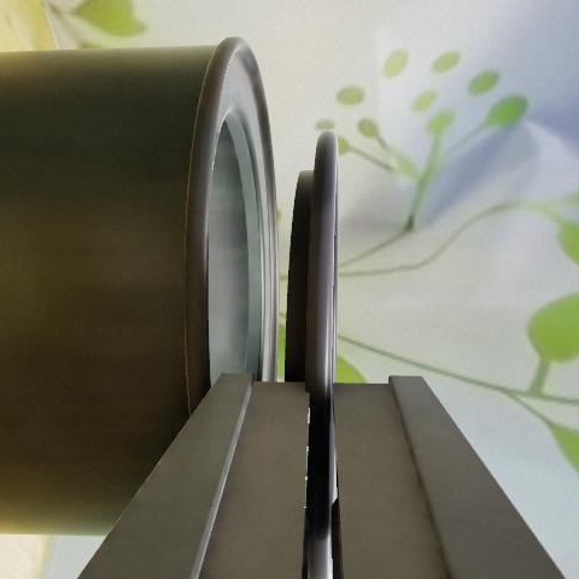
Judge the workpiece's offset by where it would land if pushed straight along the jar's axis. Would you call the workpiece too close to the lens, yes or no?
Yes
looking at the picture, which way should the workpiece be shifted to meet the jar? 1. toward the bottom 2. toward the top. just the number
2
